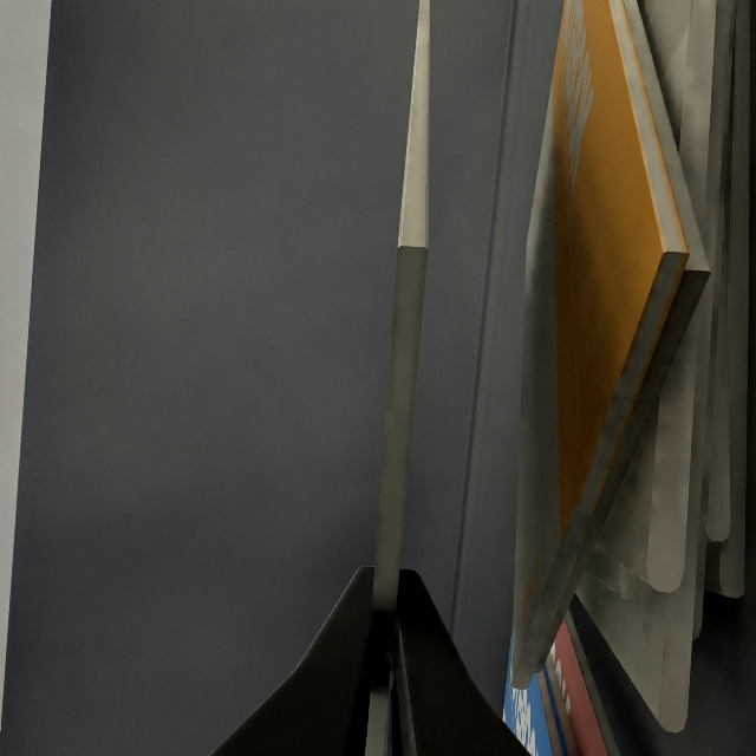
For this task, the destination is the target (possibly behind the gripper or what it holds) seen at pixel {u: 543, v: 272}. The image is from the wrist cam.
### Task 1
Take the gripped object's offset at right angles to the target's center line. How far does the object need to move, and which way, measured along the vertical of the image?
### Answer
13.0 mm toward the top

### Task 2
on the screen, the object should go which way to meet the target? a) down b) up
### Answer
b

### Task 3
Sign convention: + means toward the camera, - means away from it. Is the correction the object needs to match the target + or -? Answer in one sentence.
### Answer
The correction is -.

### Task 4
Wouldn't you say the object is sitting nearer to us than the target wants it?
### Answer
Yes

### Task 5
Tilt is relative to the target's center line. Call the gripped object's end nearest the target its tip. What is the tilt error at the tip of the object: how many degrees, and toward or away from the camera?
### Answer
8° away from the camera

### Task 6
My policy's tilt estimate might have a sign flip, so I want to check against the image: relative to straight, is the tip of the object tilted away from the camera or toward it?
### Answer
The tip is tilted away from the camera.
